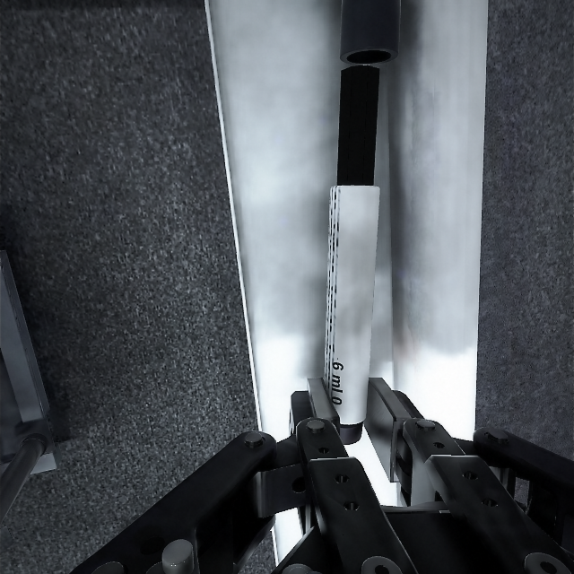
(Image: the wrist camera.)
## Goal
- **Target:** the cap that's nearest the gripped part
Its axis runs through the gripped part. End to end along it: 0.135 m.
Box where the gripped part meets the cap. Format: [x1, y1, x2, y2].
[260, 10, 450, 200]
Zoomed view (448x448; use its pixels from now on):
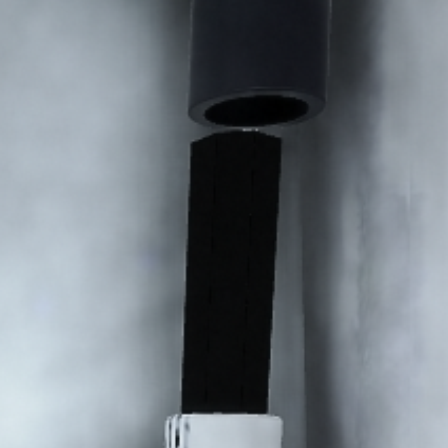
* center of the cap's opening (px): [256, 109]
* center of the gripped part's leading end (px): [236, 147]
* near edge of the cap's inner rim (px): [257, 92]
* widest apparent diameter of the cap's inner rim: 106 px
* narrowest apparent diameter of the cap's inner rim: 31 px
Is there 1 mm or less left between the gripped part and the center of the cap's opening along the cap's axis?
no
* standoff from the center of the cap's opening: 5.6 mm
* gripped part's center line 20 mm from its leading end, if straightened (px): [231, 292]
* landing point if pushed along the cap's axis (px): [237, 104]
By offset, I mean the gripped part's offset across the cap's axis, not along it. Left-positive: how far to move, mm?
-2.7 mm
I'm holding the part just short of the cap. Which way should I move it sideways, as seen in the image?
Right.
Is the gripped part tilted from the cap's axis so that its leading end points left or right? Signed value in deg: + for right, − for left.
+0.7
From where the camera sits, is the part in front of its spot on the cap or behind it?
in front
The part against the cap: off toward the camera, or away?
toward the camera
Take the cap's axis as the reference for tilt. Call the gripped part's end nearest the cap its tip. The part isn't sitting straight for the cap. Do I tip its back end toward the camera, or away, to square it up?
Away
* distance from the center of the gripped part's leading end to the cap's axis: 3.8 mm
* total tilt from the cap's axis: 4.3 degrees
